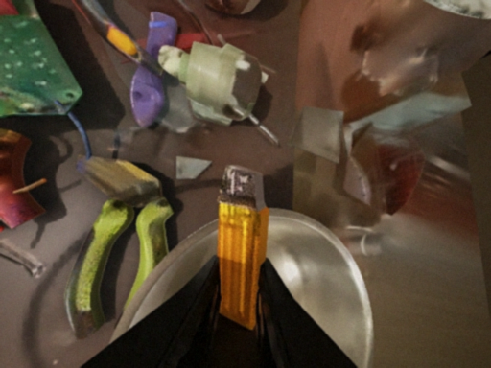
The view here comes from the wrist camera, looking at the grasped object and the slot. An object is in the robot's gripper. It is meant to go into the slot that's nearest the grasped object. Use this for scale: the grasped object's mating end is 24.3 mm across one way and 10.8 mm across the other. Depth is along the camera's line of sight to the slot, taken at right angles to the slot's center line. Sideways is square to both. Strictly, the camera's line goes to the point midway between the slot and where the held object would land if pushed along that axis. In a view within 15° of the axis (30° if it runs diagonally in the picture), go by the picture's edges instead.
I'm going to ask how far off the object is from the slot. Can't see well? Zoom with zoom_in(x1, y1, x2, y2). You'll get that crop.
zoom_in(140, 158, 350, 368)
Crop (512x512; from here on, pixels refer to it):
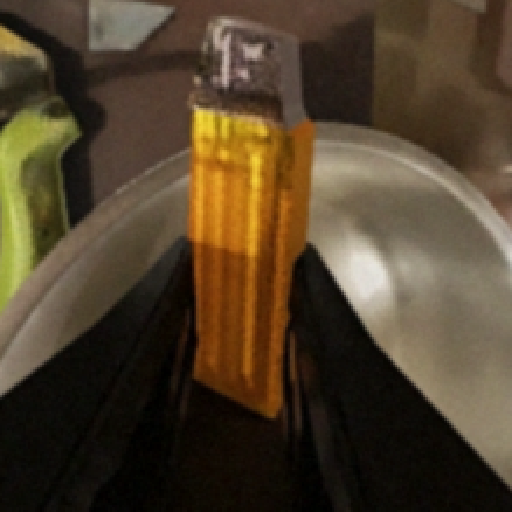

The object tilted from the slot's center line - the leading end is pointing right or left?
Right

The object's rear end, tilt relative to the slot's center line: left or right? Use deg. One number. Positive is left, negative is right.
14.4

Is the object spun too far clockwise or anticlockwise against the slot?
clockwise

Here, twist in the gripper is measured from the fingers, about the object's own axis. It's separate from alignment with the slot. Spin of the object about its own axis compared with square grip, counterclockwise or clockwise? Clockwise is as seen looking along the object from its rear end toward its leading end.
Clockwise

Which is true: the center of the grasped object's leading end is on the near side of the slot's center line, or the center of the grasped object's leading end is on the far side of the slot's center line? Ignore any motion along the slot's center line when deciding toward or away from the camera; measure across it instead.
Near side

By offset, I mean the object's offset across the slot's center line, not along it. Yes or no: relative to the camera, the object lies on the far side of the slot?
No

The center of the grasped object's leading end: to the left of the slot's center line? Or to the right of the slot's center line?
Left

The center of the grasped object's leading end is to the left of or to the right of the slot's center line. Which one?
Left

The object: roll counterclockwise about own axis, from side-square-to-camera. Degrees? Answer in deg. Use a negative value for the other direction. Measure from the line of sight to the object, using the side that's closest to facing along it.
-24.8

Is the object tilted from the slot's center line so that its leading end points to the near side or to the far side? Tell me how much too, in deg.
1.1° to the near side
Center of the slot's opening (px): [246, 389]
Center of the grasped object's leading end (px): [236, 378]
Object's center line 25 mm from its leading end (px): [245, 281]
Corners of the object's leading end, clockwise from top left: [209, 340], [290, 383], [270, 425], [183, 373]
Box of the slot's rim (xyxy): [189, 353, 304, 427]
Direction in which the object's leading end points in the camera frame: [-0.09, 0.98, 0.16]
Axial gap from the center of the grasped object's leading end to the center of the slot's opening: 3.0 mm
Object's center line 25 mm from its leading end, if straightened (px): [271, 295]
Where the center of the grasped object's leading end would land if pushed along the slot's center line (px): [232, 388]
